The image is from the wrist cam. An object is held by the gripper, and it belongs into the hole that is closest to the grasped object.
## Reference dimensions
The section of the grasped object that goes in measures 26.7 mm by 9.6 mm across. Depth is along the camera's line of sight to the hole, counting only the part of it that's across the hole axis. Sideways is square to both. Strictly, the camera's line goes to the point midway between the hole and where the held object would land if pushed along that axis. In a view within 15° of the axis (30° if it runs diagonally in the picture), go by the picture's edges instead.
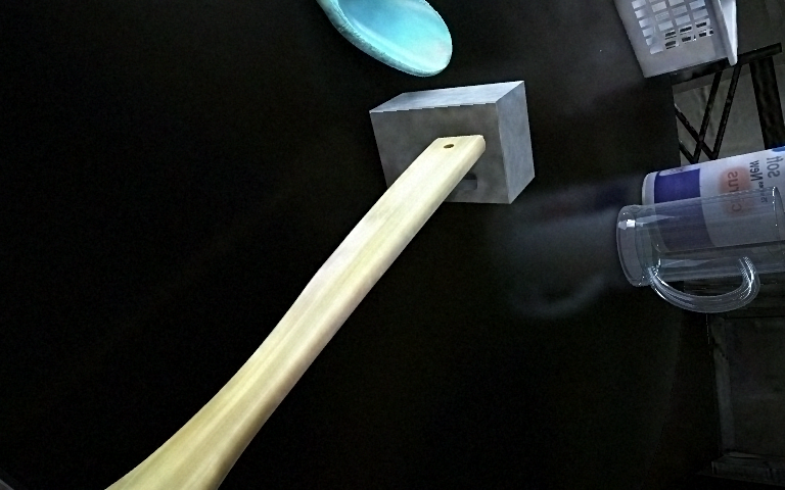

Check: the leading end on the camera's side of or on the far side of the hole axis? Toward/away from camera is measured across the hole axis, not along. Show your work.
Leading end at (461, 143), hole at (453, 180)
Gap along the axis ≈ 9.6 mm
Pushed straight in, it lands at (469, 136)
Its miss has a component of 39.9 px towards the camera
Scale that way ≈ 1.63 px/mm
Offset = 39.9 / 1.63 = 24.5 mm
Final answer: camera's side
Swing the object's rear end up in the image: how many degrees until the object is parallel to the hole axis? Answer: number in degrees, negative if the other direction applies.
7
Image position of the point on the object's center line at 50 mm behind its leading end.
(417, 195)
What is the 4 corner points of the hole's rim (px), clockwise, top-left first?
(429, 171), (475, 171), (479, 190), (433, 189)
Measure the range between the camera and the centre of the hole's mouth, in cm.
29.4 cm
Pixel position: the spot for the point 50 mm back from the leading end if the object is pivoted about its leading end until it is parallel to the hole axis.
(409, 184)
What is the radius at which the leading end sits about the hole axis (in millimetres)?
27.4 mm
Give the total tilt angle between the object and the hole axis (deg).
7°
